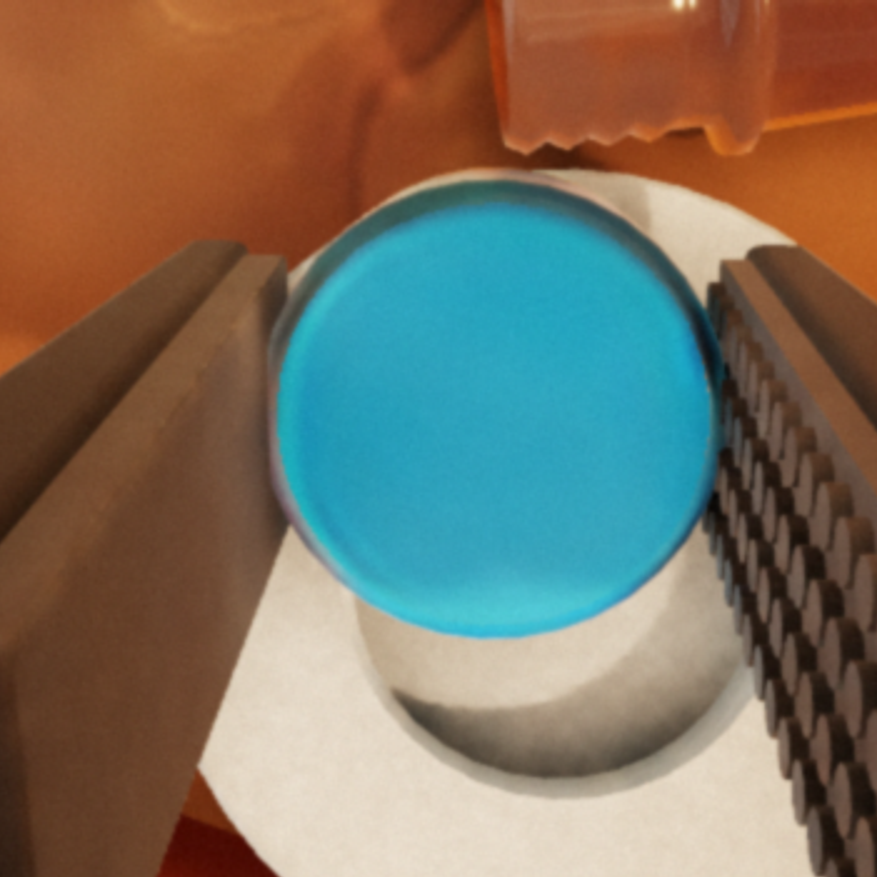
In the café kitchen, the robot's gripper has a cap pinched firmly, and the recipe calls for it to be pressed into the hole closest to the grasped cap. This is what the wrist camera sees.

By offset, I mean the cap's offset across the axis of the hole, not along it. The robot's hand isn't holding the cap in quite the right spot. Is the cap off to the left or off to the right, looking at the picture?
It's off to the left.

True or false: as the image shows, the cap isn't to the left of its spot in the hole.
False

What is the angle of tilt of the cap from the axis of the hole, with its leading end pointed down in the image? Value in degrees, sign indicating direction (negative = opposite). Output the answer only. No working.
-18

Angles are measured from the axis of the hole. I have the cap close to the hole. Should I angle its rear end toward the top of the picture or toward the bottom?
Top

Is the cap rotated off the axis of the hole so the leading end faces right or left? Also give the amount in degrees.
2° right

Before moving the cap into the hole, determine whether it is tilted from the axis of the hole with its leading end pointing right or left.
right

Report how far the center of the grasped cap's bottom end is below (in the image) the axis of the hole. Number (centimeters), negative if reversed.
-1.6

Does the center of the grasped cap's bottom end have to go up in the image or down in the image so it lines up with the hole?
down

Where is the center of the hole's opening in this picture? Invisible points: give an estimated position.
(564, 571)

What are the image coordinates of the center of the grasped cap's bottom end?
(495, 368)

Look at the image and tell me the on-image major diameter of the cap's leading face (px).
397

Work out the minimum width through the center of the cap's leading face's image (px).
388

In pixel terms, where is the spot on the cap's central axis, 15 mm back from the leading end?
(493, 405)

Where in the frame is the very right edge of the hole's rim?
(788, 571)

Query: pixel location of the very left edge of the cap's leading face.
(298, 367)

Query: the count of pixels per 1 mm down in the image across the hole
11.9

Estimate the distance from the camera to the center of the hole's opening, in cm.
12.3 cm

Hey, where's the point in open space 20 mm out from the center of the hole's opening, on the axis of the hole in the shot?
(581, 570)

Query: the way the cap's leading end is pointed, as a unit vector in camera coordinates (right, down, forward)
[0.03, -0.23, 0.97]

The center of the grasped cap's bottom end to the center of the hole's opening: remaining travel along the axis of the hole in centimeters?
Unclear when looking along the axis: about 0 to 0.8 cm. A look from the side would help.

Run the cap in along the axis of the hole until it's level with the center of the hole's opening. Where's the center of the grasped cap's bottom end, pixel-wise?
(494, 378)
